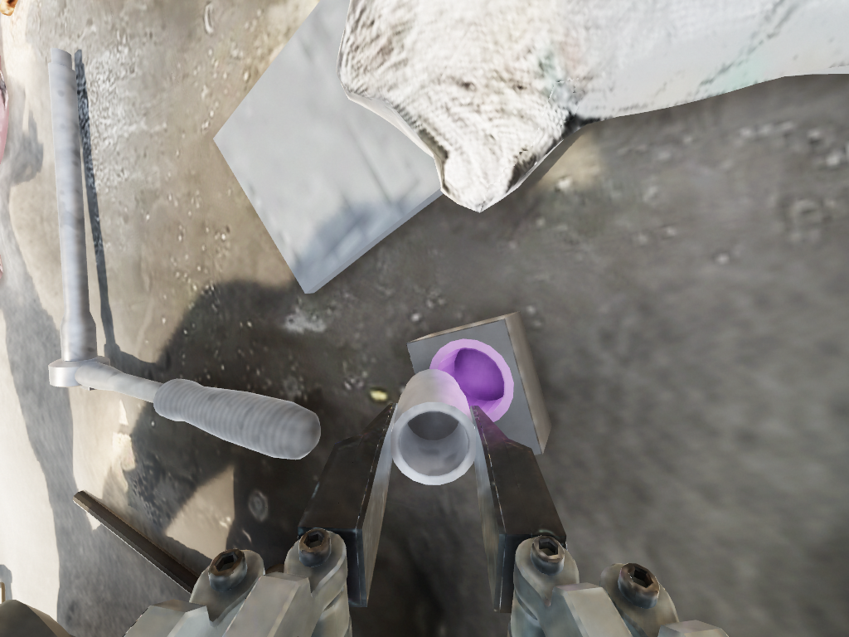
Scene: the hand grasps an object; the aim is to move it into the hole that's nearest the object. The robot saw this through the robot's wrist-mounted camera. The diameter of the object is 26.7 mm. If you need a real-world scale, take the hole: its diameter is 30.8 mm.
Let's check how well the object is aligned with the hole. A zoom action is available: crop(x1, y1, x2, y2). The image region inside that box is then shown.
crop(290, 280, 540, 530)
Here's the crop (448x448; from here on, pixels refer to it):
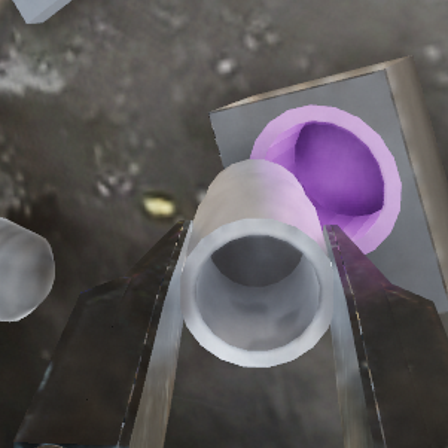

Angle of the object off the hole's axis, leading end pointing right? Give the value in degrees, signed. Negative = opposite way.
-25

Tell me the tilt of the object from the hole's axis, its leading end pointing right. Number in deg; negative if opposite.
-25

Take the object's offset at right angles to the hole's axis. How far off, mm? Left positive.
11.2 mm

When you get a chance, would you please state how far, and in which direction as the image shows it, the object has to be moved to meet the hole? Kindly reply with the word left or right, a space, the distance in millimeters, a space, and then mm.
right 11.2 mm

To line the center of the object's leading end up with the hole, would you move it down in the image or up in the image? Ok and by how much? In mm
3.7 mm up

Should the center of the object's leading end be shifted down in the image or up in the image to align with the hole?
up

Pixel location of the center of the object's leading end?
(255, 209)

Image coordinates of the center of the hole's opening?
(320, 184)

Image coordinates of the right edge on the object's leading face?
(307, 209)

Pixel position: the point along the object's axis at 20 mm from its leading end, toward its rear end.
(256, 245)

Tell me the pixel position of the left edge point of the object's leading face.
(203, 209)

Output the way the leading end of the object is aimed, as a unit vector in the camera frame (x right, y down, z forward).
[0.01, -0.14, 0.99]

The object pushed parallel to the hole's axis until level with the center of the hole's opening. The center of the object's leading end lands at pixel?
(277, 192)

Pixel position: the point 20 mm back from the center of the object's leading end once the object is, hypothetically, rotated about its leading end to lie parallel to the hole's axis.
(214, 240)

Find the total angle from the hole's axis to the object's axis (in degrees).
25
